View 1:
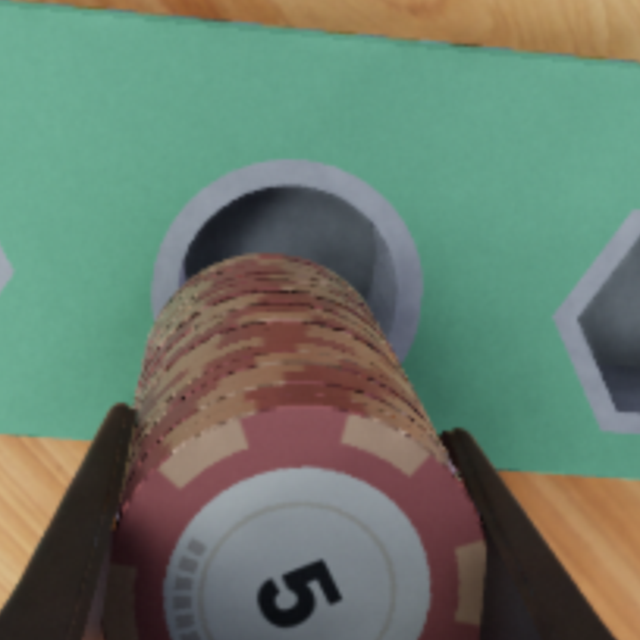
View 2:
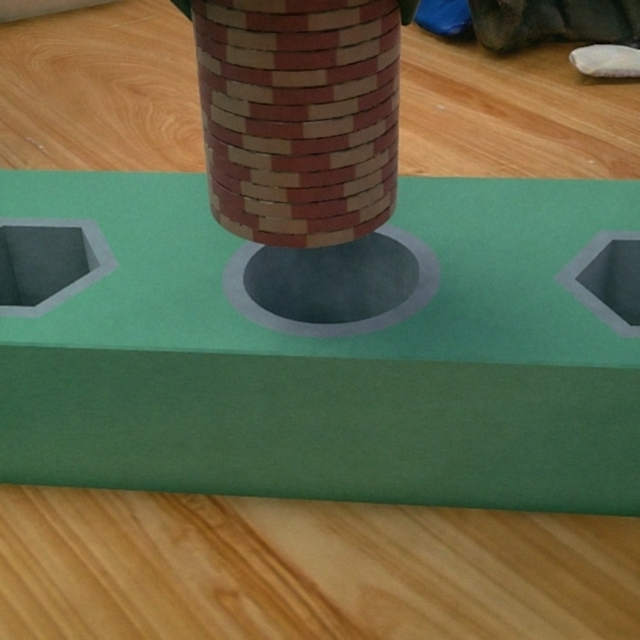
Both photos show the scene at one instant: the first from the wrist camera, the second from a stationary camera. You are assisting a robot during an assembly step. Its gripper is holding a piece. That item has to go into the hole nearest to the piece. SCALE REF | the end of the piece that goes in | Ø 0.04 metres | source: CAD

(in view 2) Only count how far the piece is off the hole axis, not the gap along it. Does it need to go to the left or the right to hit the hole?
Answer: right

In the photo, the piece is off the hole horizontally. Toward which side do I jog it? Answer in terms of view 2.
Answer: The right side

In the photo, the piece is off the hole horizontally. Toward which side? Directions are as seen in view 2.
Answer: The left side

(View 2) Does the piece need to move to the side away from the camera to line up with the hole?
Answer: Yes

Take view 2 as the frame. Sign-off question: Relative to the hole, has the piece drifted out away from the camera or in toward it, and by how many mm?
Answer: In toward the camera, 6.3 mm
